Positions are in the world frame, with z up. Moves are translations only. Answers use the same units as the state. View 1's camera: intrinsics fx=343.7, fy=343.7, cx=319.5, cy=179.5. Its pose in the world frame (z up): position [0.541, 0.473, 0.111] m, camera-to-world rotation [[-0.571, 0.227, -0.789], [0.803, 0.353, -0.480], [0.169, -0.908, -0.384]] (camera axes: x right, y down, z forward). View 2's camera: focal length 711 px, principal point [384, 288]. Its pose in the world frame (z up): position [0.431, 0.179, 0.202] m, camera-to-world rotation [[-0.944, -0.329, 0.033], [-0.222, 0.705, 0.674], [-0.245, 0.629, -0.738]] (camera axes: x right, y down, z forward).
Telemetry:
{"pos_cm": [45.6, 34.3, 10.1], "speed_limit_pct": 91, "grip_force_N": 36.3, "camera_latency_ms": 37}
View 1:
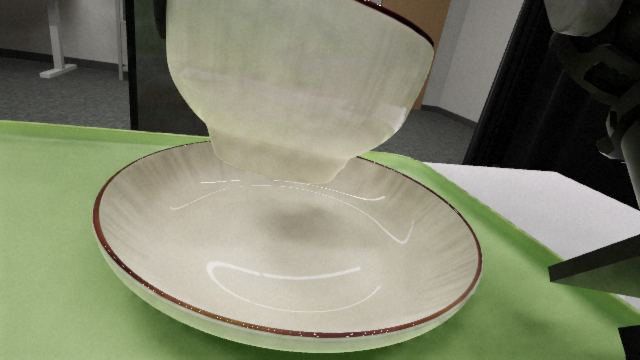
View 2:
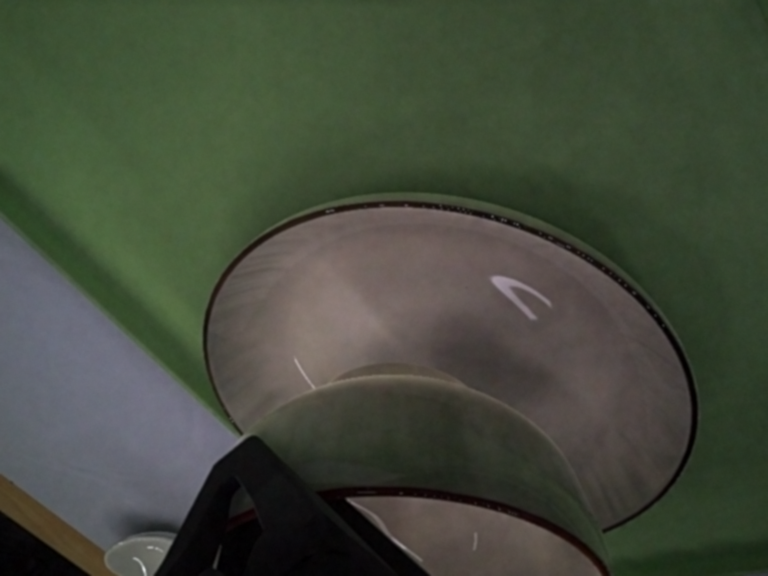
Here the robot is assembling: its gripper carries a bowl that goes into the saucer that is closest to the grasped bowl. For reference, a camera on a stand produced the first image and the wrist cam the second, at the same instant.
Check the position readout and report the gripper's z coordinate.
10.1
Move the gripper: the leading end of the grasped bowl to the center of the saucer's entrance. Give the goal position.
[44.5, 35.3, 8.5]
